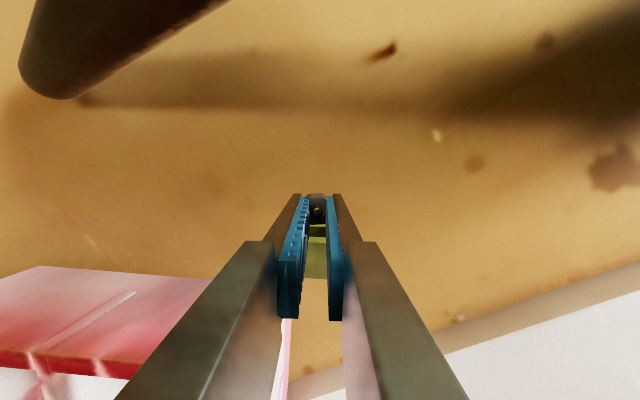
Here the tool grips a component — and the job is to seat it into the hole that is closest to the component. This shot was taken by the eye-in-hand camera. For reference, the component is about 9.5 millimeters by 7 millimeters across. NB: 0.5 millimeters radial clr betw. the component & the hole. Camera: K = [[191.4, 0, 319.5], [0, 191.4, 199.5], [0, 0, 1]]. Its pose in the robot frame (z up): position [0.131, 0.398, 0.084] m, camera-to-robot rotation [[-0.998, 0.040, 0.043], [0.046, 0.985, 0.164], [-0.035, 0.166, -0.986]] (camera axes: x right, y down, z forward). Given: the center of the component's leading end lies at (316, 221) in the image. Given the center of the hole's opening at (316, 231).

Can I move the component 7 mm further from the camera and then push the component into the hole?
No. Tilt the component's back end 13° nearer to the camera, pivoting on its leading end. Turn it 10° clockwise, as seen from its back end. Then make that move, and guide it straight in.

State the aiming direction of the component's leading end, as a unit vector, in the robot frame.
[0.05, 0.98, -0.17]

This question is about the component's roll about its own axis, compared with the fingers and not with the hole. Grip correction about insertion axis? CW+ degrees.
+8°

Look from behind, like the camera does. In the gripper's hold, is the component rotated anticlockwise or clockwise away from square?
It's rotated anticlockwise by 8 degrees.

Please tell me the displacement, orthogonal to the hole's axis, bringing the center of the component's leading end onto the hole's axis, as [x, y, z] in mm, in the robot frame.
[0.3, -2.6, -6.0]
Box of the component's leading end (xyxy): [306, 217, 328, 225]
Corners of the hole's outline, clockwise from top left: (306, 225), (326, 226), (326, 237), (305, 236)
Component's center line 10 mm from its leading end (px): (316, 200)
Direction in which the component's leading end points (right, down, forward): [0.00, 0.94, 0.33]
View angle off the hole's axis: 48°
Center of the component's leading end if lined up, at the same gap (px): (316, 212)
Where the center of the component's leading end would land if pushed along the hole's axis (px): (316, 240)
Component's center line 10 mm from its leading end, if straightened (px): (317, 203)
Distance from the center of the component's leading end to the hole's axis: 7 mm
